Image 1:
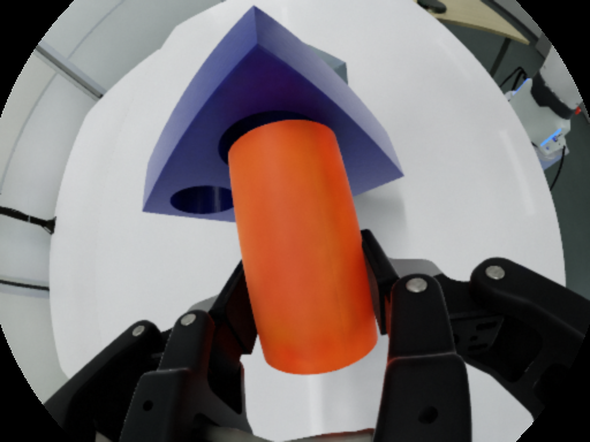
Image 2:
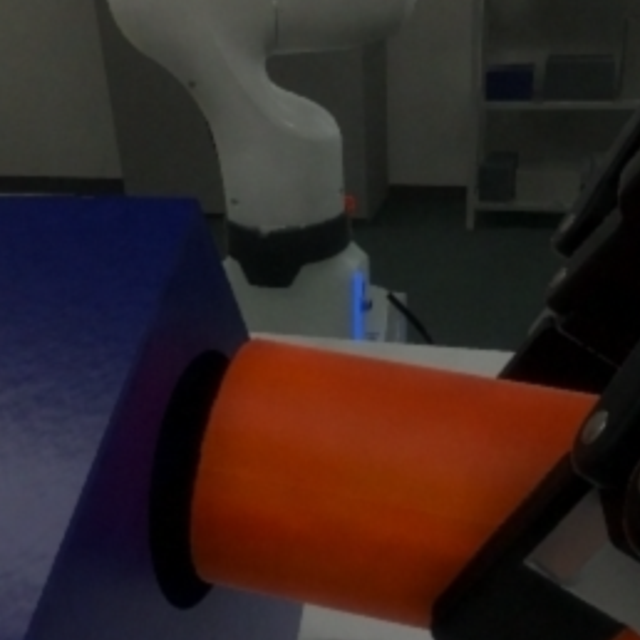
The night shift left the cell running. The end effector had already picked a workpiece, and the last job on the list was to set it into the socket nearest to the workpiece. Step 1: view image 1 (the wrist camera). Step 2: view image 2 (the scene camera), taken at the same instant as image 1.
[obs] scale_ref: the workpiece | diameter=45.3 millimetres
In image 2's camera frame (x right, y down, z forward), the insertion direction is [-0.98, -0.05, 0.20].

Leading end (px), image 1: (282, 151)
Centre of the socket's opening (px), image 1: (271, 148)
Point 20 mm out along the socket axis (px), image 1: (277, 188)
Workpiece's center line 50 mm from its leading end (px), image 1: (306, 272)
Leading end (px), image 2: (234, 456)
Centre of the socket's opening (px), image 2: (205, 475)
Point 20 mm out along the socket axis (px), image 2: (311, 485)
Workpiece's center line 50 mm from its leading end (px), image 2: (503, 508)
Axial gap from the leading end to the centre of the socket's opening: 4.0 mm
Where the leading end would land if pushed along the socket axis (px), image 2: (214, 455)
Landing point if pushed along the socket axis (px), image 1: (281, 143)

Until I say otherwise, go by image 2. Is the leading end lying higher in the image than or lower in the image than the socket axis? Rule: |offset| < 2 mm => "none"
Higher

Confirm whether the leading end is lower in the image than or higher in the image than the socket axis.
Higher

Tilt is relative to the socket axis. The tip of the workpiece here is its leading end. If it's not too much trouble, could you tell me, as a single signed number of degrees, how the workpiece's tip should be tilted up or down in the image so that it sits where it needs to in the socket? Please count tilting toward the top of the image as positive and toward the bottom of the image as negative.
-6°

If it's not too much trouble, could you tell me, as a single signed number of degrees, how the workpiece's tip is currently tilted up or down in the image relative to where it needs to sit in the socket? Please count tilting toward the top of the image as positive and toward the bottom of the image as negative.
+6°

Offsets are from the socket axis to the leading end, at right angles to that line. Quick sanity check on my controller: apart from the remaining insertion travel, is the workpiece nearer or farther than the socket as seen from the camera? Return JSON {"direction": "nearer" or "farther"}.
{"direction": "farther"}

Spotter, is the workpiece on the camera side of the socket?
No

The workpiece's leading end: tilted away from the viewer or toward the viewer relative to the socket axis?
Toward

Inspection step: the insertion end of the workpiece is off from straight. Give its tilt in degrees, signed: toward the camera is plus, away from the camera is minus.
4°

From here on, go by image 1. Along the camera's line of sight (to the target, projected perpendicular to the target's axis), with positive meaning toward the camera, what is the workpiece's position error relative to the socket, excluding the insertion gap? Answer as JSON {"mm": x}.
{"mm": 2.4}
